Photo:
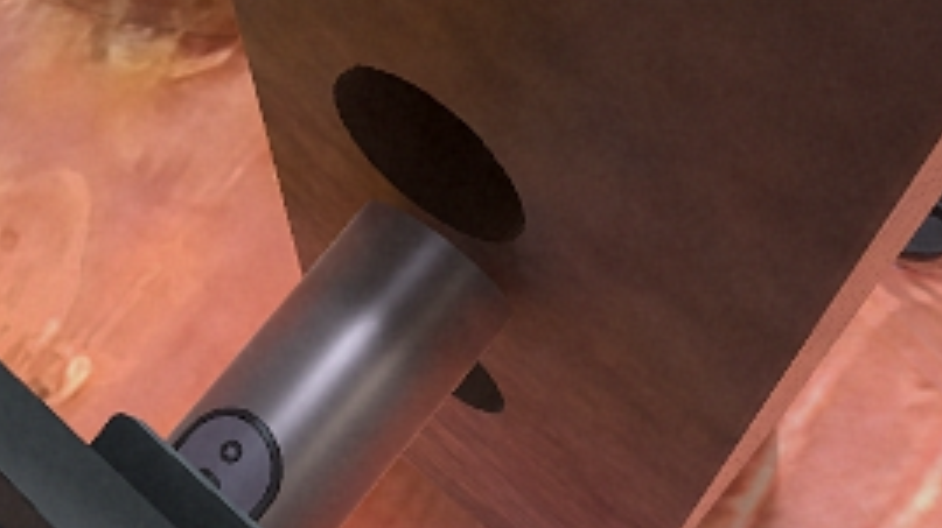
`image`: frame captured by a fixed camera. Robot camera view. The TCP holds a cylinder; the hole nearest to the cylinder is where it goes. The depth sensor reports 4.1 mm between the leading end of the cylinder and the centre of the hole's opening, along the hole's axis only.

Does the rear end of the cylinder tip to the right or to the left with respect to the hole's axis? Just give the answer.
Right

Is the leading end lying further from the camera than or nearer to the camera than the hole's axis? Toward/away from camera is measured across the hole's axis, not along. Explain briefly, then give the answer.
Leading end at (437, 260), hole at (424, 156)
Gap along the axis ≈ 4.1 mm
Pushed straight in, it lands at (458, 237)
Its miss has a component of 38.6 px further from the camera
Scale that way ≈ 3.08 px/mm
Offset = 38.6 / 3.08 = 12.5 mm
=> Further

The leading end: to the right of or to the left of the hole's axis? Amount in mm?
9.5 mm right

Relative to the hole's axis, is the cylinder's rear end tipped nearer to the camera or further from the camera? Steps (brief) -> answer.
If it were straight, the cylinder would be seen about 71° from end-on
It's seen about 77° from end-on
Its rear end leans 77 - 71 = 6° further from the camera, so its leading end points nearer to the camera
=> Further

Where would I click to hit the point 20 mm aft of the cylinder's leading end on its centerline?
(334, 384)

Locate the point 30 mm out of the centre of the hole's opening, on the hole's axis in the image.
(251, 342)

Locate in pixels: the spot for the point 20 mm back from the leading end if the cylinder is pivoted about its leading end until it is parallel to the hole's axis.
(331, 378)
